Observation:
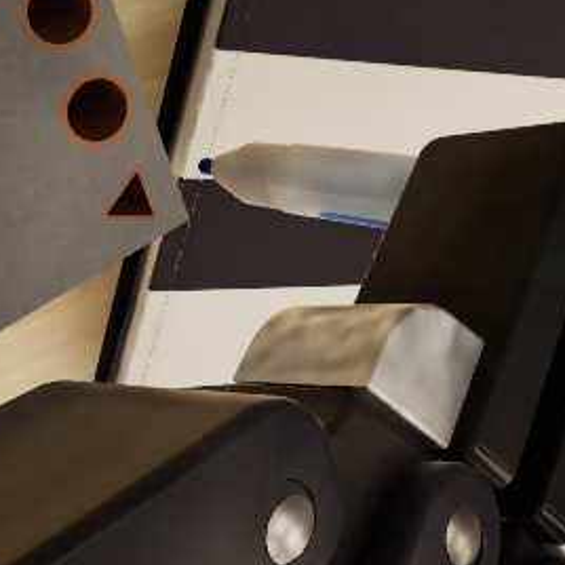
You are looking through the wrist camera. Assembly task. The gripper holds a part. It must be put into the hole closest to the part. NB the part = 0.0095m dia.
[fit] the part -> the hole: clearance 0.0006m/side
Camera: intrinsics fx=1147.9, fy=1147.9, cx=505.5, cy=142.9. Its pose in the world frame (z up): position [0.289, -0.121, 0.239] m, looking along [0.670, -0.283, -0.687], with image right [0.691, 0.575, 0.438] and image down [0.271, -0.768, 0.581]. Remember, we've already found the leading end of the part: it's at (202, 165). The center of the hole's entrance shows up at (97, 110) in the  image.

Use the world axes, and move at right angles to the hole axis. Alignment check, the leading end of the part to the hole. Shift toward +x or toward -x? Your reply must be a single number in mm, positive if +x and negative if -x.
-0.6
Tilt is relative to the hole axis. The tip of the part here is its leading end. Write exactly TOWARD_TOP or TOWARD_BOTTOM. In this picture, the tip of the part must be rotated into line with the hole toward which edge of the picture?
TOWARD_TOP
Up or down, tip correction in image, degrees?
Up 8°
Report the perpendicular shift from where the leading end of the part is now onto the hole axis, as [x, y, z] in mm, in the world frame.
[-0.6, 2.2, -1.0]
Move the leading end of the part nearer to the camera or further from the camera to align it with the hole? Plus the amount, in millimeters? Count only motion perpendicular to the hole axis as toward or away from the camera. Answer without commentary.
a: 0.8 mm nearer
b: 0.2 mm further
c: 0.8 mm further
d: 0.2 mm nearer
a
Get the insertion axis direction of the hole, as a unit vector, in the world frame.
[-0.12, -0.45, -0.88]
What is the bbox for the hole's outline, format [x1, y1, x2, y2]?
[67, 78, 127, 141]
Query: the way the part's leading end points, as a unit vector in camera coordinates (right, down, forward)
[-0.75, -0.06, 0.66]
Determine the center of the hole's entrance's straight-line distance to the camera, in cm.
20.2 cm
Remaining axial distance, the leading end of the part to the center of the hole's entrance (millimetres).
31.6 mm
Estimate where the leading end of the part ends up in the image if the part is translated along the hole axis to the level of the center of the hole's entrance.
(96, 125)
